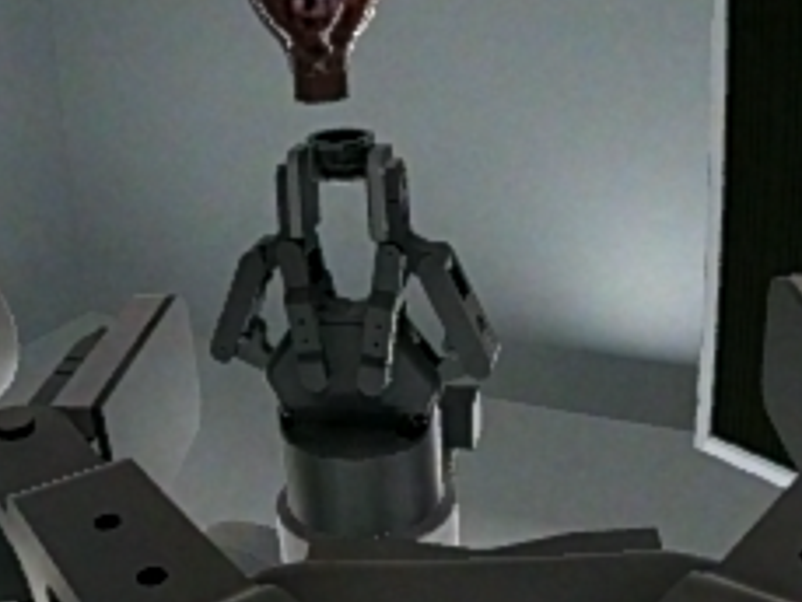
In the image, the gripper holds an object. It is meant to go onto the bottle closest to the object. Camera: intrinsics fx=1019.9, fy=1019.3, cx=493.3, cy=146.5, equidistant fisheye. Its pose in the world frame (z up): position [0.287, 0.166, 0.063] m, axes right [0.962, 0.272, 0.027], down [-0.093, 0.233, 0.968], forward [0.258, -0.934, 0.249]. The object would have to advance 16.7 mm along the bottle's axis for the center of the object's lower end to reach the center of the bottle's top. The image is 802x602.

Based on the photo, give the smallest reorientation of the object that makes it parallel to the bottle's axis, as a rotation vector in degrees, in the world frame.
[1, 0, 0]
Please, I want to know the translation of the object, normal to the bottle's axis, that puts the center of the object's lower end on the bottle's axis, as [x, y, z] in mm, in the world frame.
[-7.0, -0.7, 0.0]
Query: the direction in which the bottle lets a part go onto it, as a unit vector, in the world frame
[0.00, 0.00, -1.00]
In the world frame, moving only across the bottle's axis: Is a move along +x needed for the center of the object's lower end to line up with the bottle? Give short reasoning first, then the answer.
Move right ≈ -7.0 mm, along [0.99, 0.11, 0.00]
Move to the far side ≈ -0.1 mm, along [0.11, -0.99, 0.00]
x: -7.0 × 0.99 + -0.1 × 0.11 = -6.9 mm
So: no
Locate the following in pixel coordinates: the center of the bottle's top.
[321, 98]
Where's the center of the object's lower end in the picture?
[340, 135]
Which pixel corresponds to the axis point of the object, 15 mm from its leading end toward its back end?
[342, 169]
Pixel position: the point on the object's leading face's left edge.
[305, 138]
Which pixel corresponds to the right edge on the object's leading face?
[374, 133]
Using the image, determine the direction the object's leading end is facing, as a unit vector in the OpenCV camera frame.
[-0.03, -0.97, -0.24]
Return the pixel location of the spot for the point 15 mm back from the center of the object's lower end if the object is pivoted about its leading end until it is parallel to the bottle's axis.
[342, 169]
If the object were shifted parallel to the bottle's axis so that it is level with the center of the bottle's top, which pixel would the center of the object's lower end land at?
[338, 97]
